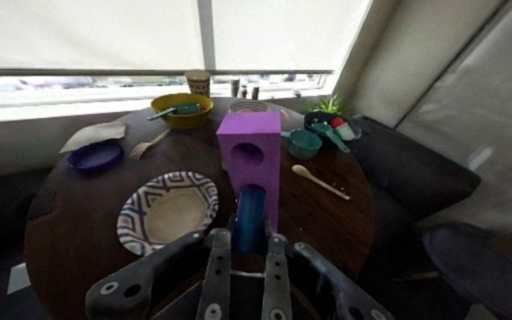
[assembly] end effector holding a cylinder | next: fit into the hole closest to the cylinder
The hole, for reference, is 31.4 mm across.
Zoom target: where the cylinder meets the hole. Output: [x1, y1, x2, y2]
[190, 160, 310, 280]
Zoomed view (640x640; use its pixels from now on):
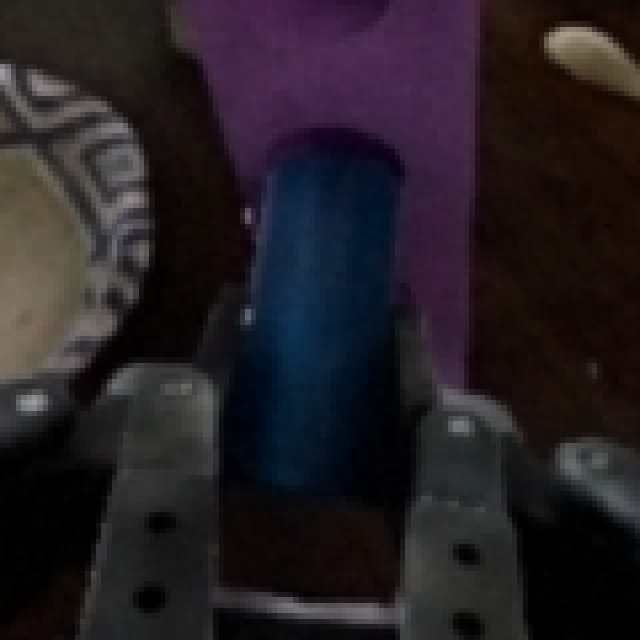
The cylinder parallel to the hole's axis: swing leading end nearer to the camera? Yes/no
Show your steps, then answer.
If it were straight, the cylinder would be seen about 56° from end-on
It's seen about 65° from end-on
Its back end leans 65 - 56 = 9° further from the camera, so its leading end points nearer to the camera
So: no
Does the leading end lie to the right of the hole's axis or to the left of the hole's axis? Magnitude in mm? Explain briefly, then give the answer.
Leading end at (335,181), hole at (335,171)
Gap along the axis ≈ 3.0 mm
Pushed straight in, it lands at (337,170)
Its miss has a component of 2.0 px to the right
Scale that way ≈ 4.5 px/mm
Offset = 2.0 / 4.5 = 0.4 mm
So: 0.4 mm right
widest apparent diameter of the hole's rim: 141 px
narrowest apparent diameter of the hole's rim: 82 px
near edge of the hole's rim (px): (340,127)
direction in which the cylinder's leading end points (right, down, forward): [0.10, -0.78, 0.62]
